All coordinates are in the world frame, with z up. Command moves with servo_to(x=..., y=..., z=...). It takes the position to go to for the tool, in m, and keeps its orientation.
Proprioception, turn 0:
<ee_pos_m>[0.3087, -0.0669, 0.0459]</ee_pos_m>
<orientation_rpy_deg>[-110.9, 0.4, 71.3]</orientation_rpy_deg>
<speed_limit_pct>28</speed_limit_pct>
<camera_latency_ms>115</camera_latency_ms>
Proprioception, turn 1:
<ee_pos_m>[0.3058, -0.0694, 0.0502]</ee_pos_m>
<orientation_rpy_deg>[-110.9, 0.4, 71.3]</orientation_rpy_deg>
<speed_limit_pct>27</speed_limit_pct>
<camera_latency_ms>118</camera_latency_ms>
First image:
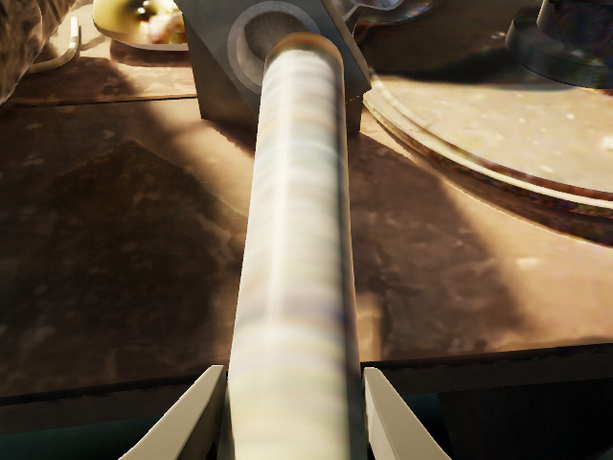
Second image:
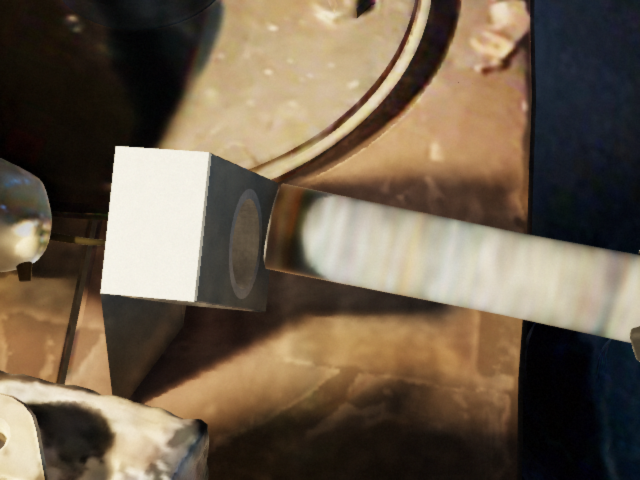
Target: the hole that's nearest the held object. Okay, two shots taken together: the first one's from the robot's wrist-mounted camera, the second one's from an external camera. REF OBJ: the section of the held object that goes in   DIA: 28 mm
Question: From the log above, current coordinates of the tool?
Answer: [0.3058, -0.0694, 0.0502]
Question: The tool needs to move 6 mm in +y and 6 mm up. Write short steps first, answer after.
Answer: Now at [0.3058, -0.0694, 0.0502]
Move by [0.0000, 0.0060, 0.0060]
x: 0.3058 + 0.0000 = 0.3058
y: -0.0694 + 0.0060 = -0.0634
z: 0.0502 + 0.0060 = 0.0562
=> servo_to(x=0.3058, y=-0.0634, z=0.0562)
